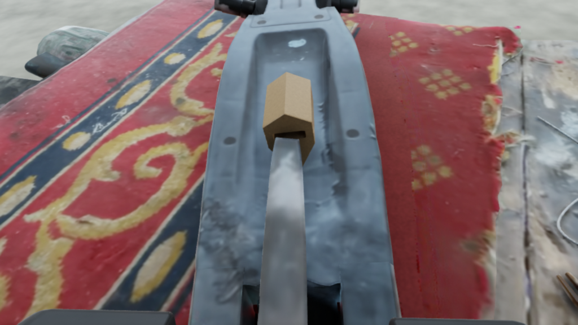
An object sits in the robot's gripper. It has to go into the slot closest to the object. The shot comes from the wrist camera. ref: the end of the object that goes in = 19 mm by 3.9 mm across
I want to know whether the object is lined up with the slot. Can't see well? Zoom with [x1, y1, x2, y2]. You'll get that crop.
[220, 80, 360, 220]
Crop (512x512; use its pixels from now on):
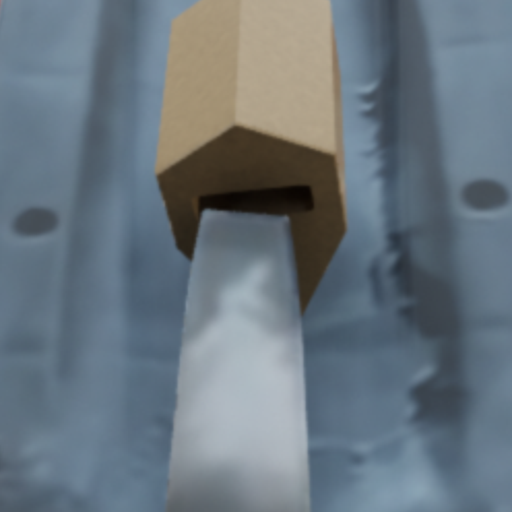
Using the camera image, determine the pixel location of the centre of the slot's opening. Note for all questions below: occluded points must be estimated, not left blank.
(252, 203)
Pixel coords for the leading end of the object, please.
(245, 216)
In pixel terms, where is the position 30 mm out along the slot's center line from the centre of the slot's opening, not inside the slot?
(249, 327)
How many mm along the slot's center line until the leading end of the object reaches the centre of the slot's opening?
8.9 mm
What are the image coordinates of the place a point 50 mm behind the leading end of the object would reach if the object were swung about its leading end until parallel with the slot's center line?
(237, 451)
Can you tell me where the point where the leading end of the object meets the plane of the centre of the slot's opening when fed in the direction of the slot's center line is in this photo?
(246, 181)
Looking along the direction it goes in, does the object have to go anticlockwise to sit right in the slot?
Yes
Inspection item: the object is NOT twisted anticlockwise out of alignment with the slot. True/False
True
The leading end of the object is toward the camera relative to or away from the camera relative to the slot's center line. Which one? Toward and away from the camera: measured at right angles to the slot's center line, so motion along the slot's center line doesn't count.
Toward
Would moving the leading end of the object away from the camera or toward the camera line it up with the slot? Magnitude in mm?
Away, 5.1 mm
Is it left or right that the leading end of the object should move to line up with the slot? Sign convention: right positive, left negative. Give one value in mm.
+1.2
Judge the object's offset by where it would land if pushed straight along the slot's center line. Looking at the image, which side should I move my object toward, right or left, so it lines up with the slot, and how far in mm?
Right, 1.2 mm
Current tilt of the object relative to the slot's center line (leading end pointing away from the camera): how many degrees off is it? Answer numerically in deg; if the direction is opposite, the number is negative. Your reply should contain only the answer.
-5
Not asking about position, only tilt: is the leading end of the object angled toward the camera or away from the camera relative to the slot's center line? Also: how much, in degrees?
Toward, 5°
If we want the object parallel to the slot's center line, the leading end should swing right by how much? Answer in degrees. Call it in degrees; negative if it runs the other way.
0
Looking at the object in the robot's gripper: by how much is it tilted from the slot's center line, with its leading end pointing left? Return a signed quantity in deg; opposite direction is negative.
0
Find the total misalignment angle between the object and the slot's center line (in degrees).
5°
